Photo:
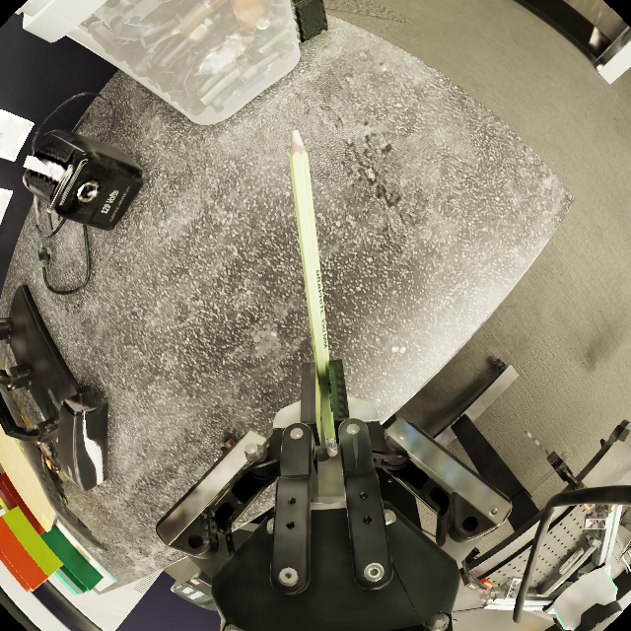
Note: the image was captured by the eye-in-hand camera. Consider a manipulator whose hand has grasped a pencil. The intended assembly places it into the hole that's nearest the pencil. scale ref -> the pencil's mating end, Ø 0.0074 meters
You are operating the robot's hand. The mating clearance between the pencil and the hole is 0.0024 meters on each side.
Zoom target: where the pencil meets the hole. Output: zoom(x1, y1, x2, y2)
zoom(260, 380, 360, 480)
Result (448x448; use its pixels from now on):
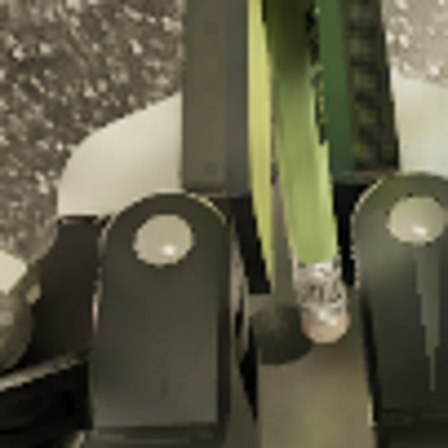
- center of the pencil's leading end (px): (325, 326)
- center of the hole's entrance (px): (278, 334)
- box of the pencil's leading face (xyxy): [302, 308, 348, 343]
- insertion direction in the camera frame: [0.17, 0.89, 0.43]
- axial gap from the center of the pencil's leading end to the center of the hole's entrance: 3 mm
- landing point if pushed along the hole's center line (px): (327, 337)
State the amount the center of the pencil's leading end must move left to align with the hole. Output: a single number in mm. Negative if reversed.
7
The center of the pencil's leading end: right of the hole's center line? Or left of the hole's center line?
right
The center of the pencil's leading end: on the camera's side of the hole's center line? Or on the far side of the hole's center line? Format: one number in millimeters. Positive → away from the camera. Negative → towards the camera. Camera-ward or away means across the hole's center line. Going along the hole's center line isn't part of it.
-3
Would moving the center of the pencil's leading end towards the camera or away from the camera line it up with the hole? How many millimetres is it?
3 mm away
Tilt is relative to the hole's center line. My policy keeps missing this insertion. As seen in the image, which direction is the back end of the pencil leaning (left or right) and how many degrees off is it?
Right, 4 degrees
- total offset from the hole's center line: 8 mm
